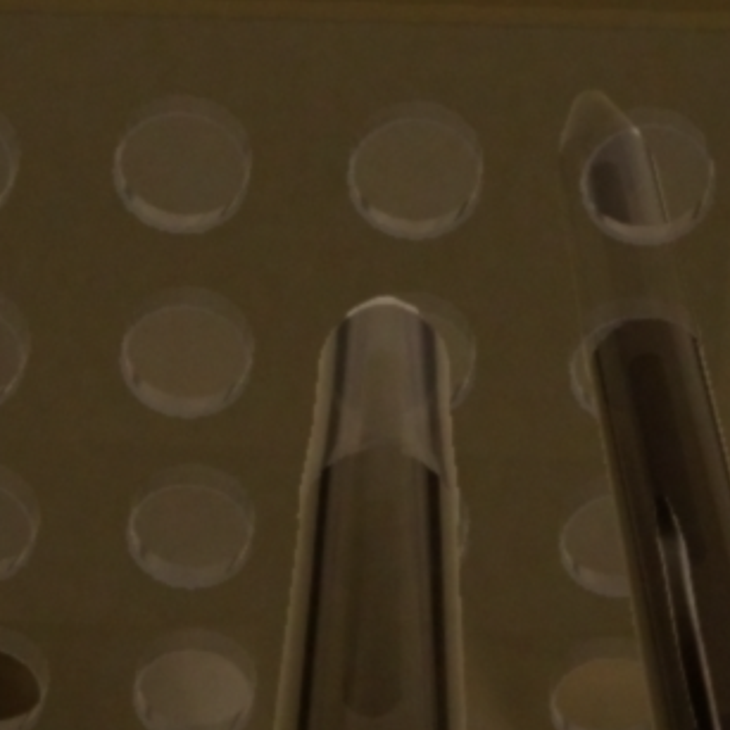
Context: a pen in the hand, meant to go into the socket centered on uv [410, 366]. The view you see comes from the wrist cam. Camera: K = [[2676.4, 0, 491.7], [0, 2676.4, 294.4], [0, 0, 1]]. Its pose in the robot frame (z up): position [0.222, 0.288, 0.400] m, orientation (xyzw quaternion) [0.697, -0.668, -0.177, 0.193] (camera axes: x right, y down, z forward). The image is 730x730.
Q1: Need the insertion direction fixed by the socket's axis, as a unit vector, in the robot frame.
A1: [0.00, 0.00, -1.00]
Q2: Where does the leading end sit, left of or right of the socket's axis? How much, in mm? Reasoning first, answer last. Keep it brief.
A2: Leading end at [386, 314], socket at [410, 366]
Gap along the axis ≈ 6.2 mm
Pushed straight in, it lands at [387, 279]
Its miss has a component of 26.2 px left
Scale that way ≈ 11.08 px/mm
Offset = 26.2 / 11.08 = 2.4 mm
So: Left, 2.4 mm
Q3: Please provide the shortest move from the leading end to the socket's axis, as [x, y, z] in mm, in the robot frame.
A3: [-9.1, -2.3, 0.0]
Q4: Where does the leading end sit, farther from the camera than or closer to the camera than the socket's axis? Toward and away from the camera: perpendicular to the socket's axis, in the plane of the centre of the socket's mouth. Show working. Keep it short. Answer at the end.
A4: Leading end at [386, 314], socket at [410, 366]
Gap along the axis ≈ 6.2 mm
Pushed straight in, it lands at [387, 279]
Its miss has a component of 86.6 px closer to the camera
Scale that way ≈ 9.5 px/mm
Offset = 86.6 / 9.5 = 9.1 mm
So: Closer
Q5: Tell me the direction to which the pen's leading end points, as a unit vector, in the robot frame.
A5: [-0.27, 0.01, -0.96]
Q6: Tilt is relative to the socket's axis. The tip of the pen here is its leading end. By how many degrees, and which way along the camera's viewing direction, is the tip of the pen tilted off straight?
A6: 16° away from the camera
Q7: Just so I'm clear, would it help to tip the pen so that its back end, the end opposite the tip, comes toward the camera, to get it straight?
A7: No
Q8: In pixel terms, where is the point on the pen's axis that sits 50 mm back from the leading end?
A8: [378, 499]
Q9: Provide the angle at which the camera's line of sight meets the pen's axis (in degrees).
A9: 15°
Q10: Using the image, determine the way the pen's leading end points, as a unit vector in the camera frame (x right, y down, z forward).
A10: [-0.03, -0.25, 0.97]
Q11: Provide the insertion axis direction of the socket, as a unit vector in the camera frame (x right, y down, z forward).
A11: [-0.01, -0.50, 0.86]
